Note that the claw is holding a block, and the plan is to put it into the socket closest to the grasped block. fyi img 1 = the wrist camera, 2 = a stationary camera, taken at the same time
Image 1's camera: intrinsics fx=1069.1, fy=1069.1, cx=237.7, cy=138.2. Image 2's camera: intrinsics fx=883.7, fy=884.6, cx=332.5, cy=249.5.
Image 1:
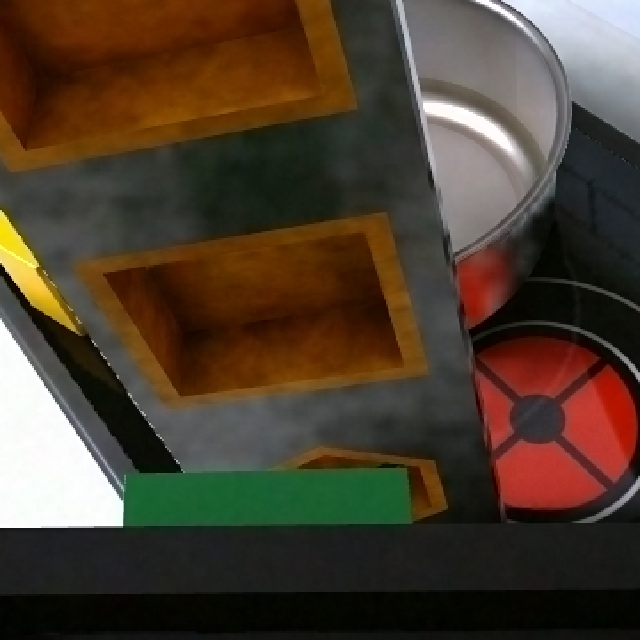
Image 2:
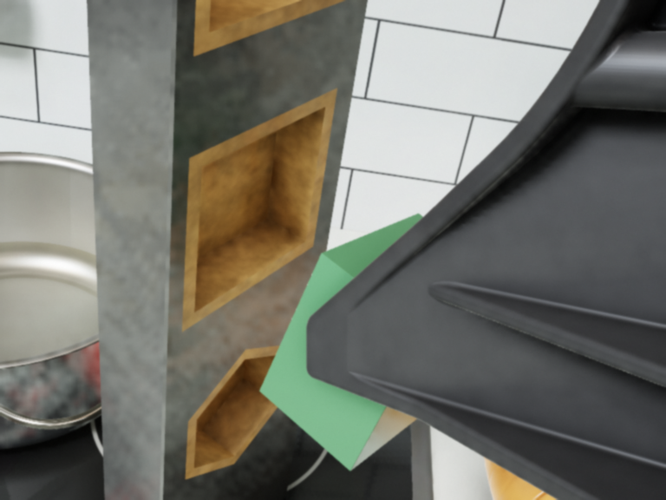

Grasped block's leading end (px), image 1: (268, 509)
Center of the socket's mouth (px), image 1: (262, 322)
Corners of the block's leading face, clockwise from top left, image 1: (124, 473), (407, 466), (387, 539), (154, 544)
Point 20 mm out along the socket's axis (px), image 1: (265, 440)
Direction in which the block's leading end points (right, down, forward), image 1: [-0.01, -0.82, 0.57]
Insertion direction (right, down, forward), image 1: [0.00, -0.74, 0.67]
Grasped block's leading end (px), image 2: (341, 299)
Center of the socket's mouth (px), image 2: (260, 208)
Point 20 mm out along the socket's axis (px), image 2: (328, 249)
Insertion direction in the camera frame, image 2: [-0.78, -0.46, 0.43]
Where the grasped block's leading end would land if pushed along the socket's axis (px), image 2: (251, 243)
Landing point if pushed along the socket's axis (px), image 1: (265, 353)

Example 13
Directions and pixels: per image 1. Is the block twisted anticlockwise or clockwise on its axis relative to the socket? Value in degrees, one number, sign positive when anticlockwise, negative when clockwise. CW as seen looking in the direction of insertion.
-12

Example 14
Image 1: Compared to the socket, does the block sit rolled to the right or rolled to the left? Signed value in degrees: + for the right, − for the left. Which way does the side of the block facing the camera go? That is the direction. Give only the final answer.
12

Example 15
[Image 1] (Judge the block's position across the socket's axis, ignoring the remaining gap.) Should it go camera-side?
Yes.

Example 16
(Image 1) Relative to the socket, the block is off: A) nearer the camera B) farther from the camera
B

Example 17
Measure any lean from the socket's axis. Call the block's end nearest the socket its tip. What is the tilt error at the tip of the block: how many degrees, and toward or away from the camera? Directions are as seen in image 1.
7° toward the camera

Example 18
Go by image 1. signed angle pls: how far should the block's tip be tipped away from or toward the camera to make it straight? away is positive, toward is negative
+7°

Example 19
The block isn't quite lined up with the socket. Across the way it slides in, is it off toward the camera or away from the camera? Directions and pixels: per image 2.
away

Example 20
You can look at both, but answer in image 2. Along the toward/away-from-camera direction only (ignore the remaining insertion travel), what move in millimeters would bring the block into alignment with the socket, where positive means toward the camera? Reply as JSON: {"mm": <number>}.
{"mm": 4.9}
